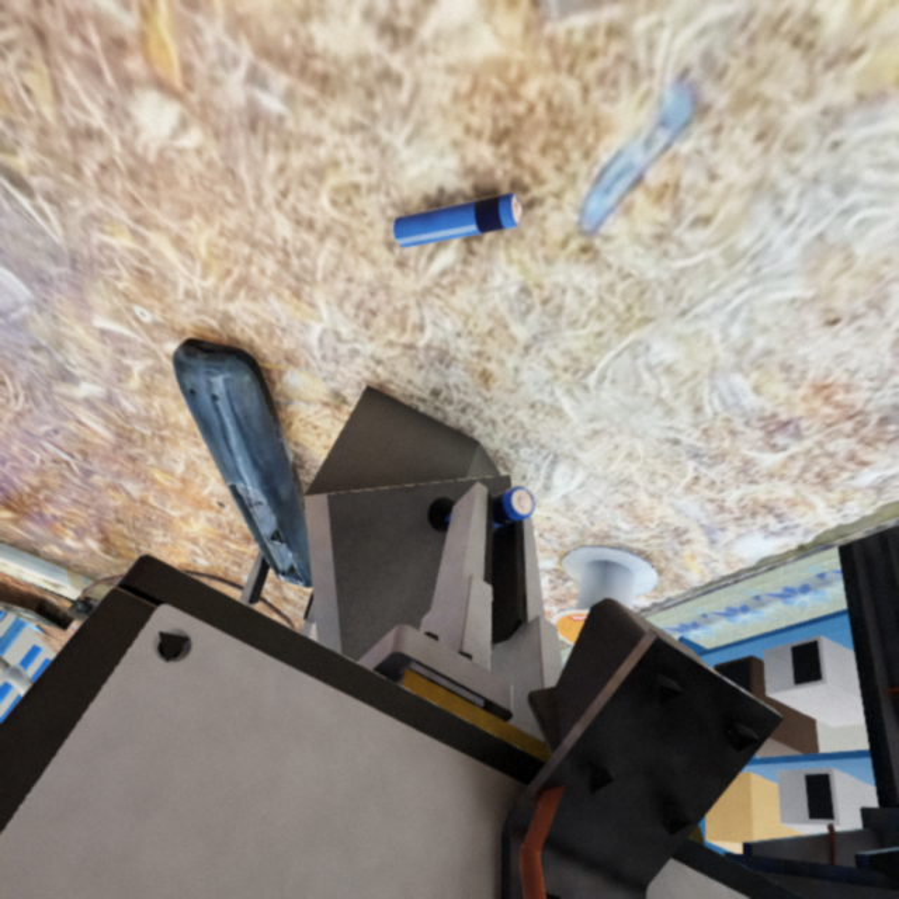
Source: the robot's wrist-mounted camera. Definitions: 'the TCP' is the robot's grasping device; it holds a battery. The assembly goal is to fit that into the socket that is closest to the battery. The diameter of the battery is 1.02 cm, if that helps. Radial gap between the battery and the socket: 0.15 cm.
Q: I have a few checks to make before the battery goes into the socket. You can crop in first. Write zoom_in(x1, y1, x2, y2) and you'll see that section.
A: zoom_in(380, 450, 530, 600)
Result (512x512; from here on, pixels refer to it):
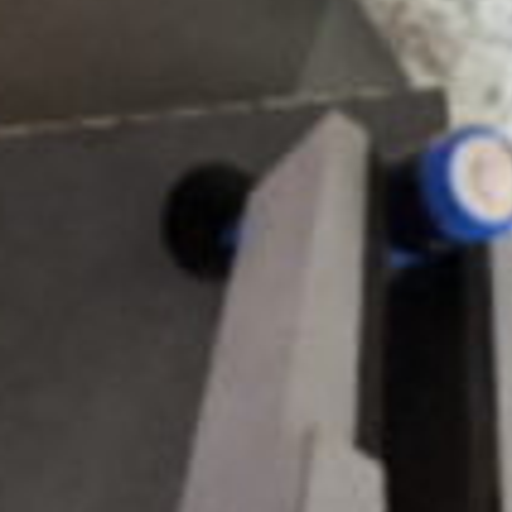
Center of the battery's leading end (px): (259, 260)
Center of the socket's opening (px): (218, 223)
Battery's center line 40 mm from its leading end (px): (477, 182)
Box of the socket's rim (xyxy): [162, 162, 271, 283]
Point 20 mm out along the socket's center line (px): (305, 225)
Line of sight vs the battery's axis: 31°
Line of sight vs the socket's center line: 26°
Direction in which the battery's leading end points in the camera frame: [-0.48, 0.29, 0.83]
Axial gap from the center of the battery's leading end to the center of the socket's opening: 4 mm
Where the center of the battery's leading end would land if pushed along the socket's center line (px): (242, 258)
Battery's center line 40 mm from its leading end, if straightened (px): (464, 273)
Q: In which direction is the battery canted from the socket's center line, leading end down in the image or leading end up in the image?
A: Down
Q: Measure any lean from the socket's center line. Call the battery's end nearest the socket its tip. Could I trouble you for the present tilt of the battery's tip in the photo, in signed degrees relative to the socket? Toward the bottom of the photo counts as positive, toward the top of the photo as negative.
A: +12°
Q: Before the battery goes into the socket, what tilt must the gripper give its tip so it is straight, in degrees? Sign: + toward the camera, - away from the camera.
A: -2°
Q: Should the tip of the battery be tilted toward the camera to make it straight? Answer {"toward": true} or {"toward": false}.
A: {"toward": false}
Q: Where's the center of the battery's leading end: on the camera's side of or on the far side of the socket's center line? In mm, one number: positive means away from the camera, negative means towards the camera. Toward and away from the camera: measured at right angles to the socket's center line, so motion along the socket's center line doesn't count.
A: +3
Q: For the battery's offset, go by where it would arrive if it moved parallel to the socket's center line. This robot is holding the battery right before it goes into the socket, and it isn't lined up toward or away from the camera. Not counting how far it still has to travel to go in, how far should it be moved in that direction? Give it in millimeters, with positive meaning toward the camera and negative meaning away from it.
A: +3 mm
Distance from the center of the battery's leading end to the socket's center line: 5 mm
